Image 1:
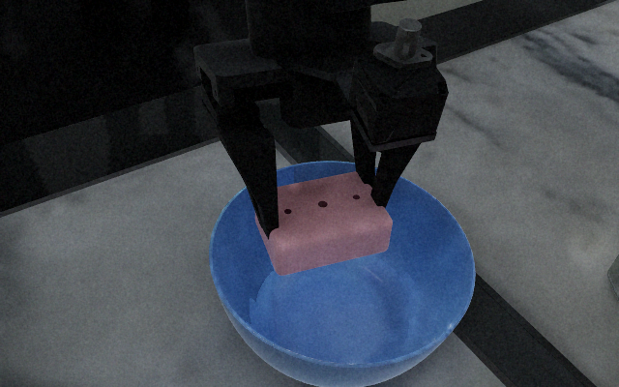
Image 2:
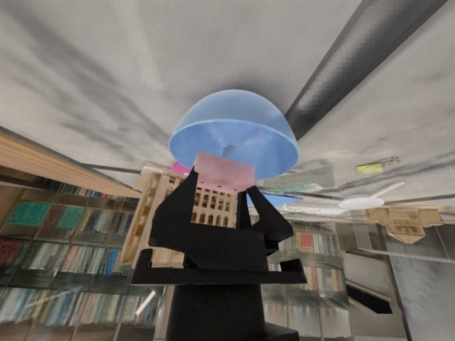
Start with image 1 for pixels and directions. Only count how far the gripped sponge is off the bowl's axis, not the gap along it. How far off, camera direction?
3 mm too close to the camera.
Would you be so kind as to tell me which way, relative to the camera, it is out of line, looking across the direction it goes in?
Toward the camera
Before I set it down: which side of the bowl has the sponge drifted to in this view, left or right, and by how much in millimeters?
Left, 13 millimeters
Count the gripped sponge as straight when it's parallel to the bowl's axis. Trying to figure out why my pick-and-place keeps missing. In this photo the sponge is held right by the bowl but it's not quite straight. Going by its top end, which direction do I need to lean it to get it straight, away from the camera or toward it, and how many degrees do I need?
Toward the camera, 3°
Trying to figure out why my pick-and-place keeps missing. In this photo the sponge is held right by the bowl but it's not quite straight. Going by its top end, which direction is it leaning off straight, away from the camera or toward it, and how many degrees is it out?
Away from the camera, 3°
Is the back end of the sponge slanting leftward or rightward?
It slants leftward.
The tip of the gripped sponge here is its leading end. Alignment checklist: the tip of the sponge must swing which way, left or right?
left
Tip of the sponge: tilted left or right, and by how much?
Right by 2°
